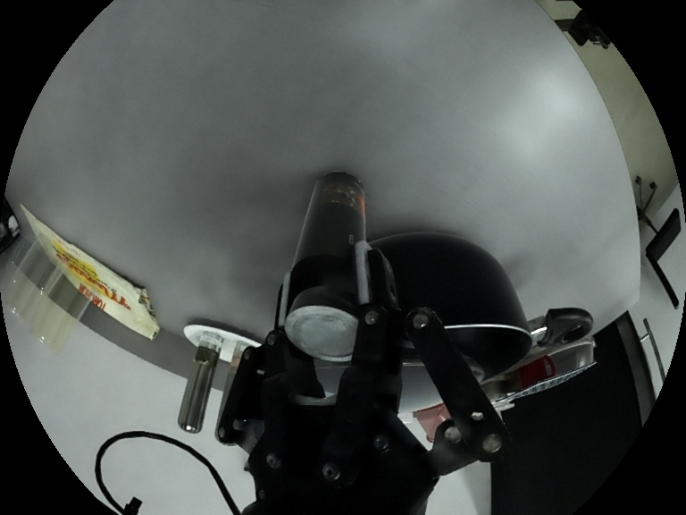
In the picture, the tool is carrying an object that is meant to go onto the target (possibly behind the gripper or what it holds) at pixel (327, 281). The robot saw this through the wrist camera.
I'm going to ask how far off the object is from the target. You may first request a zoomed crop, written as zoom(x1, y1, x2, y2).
zoom(240, 240, 390, 390)
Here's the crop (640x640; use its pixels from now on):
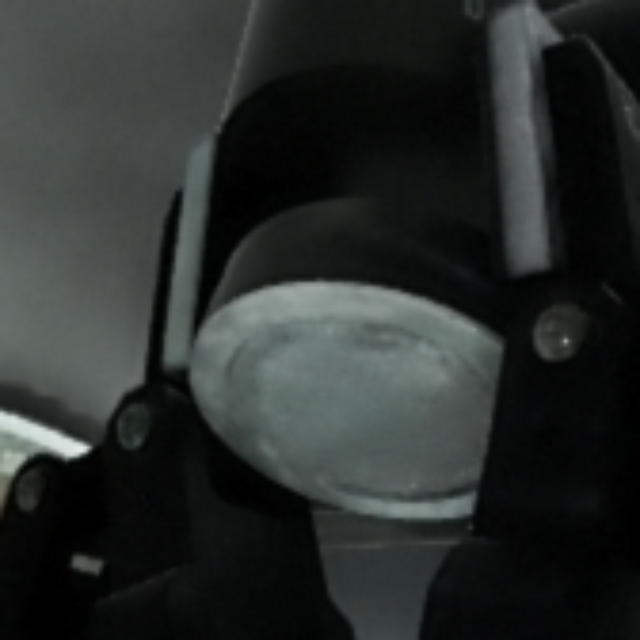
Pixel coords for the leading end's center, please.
[392, 332]
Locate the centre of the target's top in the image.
[372, 177]
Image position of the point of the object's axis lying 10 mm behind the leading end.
[373, 399]
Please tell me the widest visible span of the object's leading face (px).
352 px
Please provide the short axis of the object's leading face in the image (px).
227 px
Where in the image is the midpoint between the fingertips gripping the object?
[393, 94]
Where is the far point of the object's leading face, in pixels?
[375, 429]
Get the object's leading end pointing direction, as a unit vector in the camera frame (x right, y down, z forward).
[0.17, -0.56, 0.81]
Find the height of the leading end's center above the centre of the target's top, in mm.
19.9 mm
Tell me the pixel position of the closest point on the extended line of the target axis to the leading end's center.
[355, 316]
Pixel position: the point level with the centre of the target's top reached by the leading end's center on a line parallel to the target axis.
[405, 193]
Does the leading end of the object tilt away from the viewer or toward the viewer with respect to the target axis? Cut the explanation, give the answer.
away
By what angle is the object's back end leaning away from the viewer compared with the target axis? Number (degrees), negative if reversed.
-11
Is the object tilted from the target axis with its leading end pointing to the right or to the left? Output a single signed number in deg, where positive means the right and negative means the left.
8
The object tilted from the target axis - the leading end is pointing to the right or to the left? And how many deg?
right, 8°
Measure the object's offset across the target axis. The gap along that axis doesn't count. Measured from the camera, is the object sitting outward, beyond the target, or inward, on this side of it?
Outward
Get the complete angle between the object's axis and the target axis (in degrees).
14°
